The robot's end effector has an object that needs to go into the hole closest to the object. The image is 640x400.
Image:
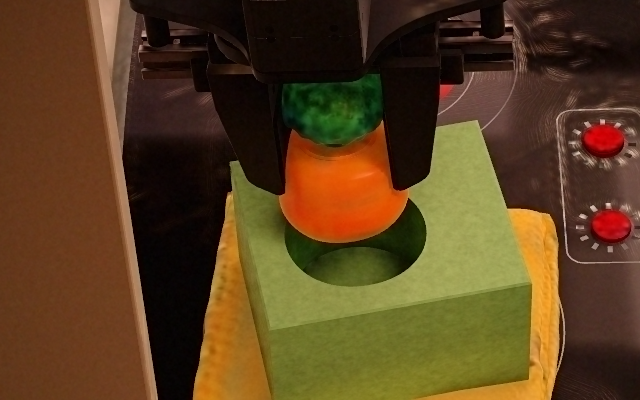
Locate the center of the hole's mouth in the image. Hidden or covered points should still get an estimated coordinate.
[355, 232]
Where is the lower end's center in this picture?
[345, 208]
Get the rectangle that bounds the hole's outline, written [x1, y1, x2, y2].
[284, 180, 426, 286]
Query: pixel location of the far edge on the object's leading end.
[344, 173]
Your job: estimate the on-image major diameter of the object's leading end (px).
118 px
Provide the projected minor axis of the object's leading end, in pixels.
71 px
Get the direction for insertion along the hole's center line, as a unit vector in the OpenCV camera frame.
[0.04, 0.67, 0.74]
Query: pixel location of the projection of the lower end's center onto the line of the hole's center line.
[354, 225]
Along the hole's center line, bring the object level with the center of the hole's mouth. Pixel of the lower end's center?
[346, 216]
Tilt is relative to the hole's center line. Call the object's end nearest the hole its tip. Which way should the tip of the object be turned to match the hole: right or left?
Left
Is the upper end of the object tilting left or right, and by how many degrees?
Left, 3 degrees
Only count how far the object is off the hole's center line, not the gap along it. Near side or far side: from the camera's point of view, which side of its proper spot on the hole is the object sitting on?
Far side
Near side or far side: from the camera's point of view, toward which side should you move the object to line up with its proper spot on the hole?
Near side
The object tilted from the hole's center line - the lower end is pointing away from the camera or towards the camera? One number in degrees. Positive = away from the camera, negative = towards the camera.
-10
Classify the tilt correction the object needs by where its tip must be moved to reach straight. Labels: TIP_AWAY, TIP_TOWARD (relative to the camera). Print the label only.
TIP_AWAY
